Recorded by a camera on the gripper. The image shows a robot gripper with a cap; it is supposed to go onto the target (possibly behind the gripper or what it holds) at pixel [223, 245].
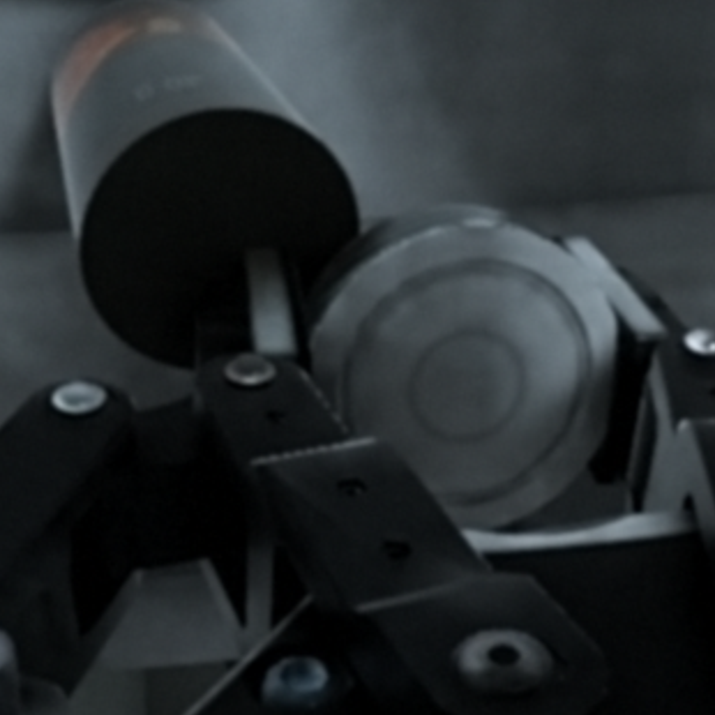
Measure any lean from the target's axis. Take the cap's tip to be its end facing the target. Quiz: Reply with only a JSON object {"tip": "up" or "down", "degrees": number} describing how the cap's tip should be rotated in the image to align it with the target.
{"tip": "up", "degrees": 10}

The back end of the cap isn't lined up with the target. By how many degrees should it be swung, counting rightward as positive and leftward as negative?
+8°

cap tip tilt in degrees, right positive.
8

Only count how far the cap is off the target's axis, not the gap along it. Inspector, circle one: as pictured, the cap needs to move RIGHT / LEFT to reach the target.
Left

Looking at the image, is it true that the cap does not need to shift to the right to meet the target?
Yes

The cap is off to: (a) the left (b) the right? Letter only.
b

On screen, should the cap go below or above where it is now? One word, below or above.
above

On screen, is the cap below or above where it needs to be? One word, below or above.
below

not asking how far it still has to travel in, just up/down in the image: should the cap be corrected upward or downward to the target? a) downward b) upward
b
